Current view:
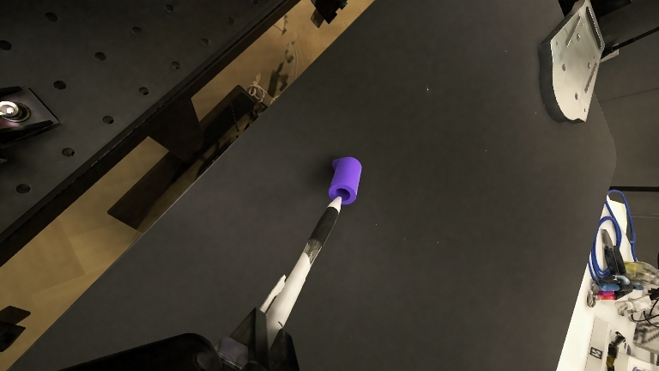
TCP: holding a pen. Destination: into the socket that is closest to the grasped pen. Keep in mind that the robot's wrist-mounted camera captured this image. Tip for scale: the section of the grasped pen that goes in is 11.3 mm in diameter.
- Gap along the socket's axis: 0.24 cm
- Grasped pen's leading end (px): [339, 198]
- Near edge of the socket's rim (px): [343, 188]
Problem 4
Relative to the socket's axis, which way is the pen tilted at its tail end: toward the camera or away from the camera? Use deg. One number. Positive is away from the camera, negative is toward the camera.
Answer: -4
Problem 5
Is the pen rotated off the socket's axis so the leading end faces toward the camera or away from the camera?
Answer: Away
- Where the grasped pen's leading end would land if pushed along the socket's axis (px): [340, 196]
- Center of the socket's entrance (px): [342, 194]
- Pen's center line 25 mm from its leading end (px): [329, 217]
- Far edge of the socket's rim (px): [340, 200]
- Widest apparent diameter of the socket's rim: 17 px
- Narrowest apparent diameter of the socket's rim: 12 px
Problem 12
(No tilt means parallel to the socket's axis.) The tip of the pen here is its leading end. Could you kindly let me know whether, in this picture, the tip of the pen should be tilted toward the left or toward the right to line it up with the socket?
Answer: The tip should be tilted toward the left.
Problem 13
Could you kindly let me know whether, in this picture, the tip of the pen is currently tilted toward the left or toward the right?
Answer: The tip is tilted toward the right.
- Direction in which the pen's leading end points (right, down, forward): [0.34, -0.53, 0.77]
